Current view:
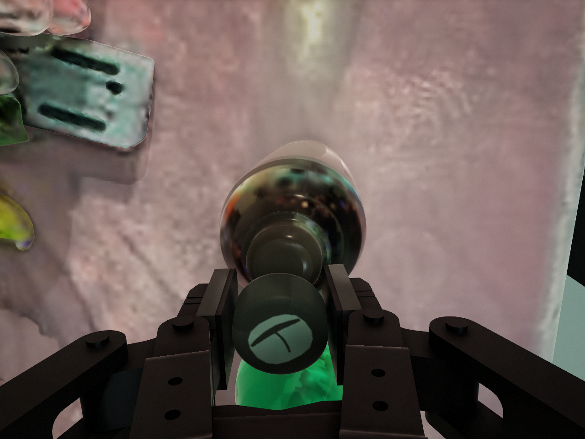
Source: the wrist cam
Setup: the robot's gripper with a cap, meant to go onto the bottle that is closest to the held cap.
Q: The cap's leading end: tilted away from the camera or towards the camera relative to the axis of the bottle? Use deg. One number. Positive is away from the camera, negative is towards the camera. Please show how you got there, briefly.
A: If it were straight, the cap would be seen about 26° from end-on
It's seen about 34° from end-on
Its back end leans 34 - 26 = 8° away from the camera, so its leading end points towards the camera
Answer: -8
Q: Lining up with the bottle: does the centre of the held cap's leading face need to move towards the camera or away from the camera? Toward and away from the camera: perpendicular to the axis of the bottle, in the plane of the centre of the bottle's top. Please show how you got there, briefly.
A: Leading end at (280, 309), bottle at (282, 268)
Gap along the axis ≈ 5.0 mm
Pushed straight on, it lands at (281, 303)
Its miss has a component of 34.2 px away from the camera
Scale that way ≈ 2.79 px/mm
Offset = 34.2 / 2.79 = 12.3 mm
Answer: Towards
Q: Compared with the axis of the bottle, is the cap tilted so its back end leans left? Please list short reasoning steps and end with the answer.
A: Leading end at (280, 309)
10 mm back along its center line: (280, 328)
If it were straight, that would be at (278, 324)
The difference has a component of 3.2 px right
At about 3.27 px/mm, that's 3.2 / 3.27 = 1.0 mm
Its back end leans asin(1.0 / 10) = 6° that way, so its leading end points left
Answer: No
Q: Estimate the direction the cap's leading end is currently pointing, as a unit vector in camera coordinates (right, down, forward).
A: [-0.03, -0.39, 0.92]
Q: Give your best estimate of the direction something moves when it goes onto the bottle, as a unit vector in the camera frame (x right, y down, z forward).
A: [0.04, -0.25, 0.97]
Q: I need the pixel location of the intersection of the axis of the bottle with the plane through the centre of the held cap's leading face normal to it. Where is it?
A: (281, 274)
